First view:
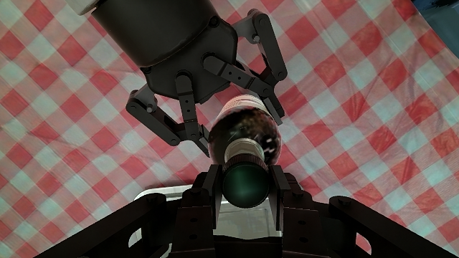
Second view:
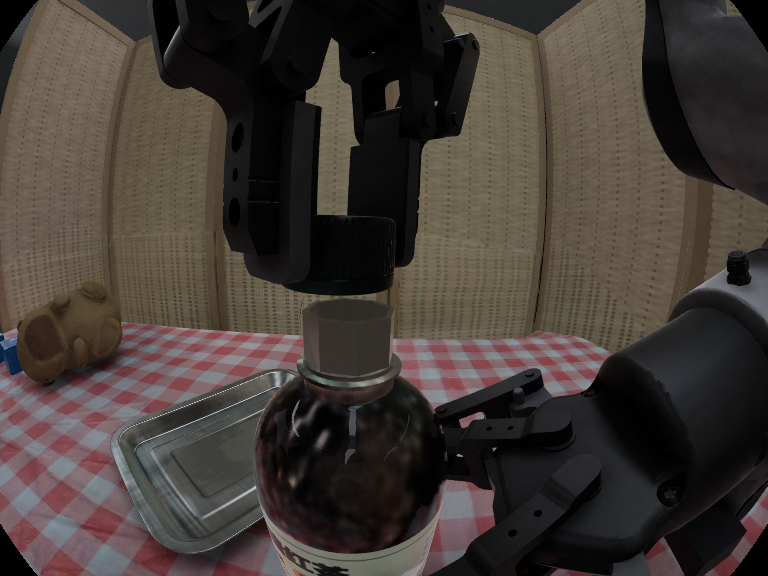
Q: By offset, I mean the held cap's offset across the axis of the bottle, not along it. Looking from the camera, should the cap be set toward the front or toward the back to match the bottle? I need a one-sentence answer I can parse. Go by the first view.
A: It should be set toward the front.
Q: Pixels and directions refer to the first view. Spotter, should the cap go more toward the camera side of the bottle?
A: Yes
